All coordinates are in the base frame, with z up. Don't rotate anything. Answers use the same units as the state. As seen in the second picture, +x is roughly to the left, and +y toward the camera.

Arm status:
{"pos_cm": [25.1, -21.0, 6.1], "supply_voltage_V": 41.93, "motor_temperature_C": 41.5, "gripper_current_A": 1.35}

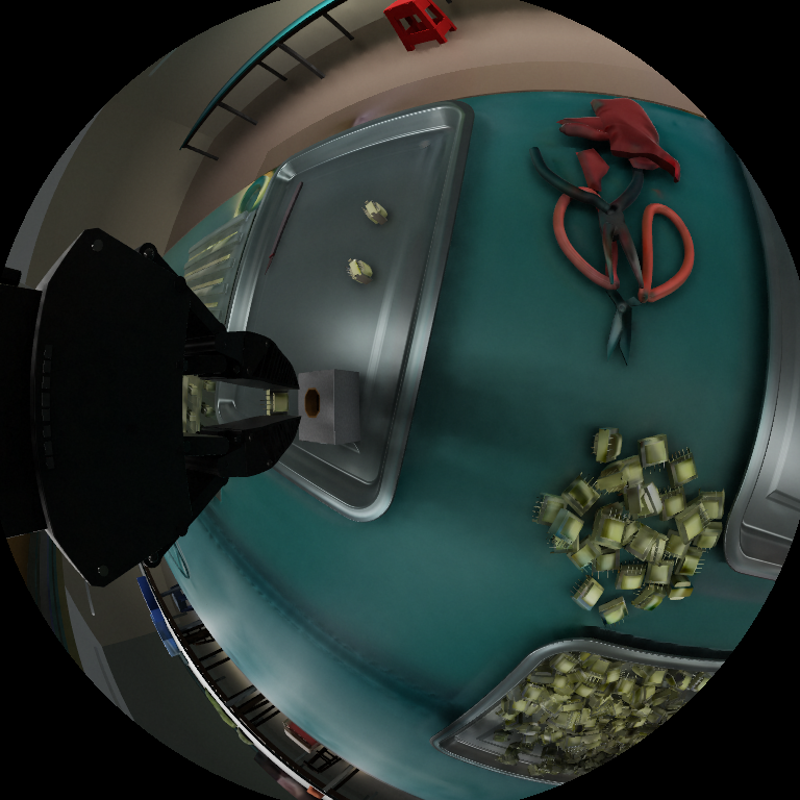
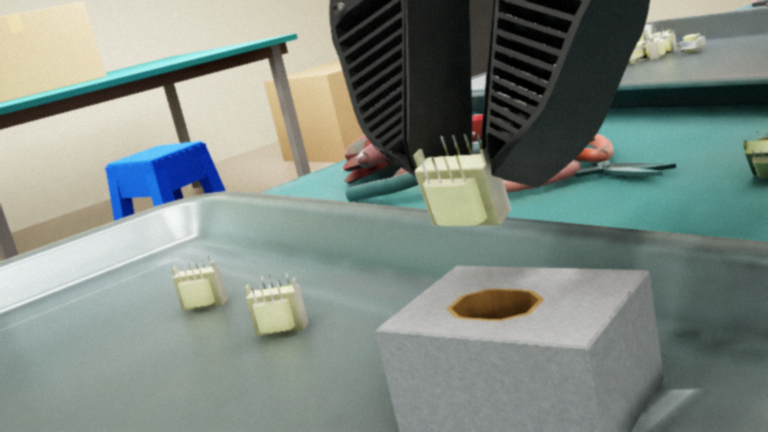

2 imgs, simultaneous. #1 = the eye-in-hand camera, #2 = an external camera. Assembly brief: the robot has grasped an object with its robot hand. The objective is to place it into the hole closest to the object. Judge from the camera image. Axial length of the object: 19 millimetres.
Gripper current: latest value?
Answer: 1.35 A
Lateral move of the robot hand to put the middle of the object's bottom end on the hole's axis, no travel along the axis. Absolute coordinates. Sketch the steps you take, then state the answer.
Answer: Now at [25.1, -21.0, 6.1]
Move by [-0.1, -0.1, 0.0]
x: 25.1 - 0.1 = 25.0
y: -21.0 - 0.1 = -21.1
z: 6.1 + 0.0 = 6.1
Answer: [25.0, -21.1, 6.1]
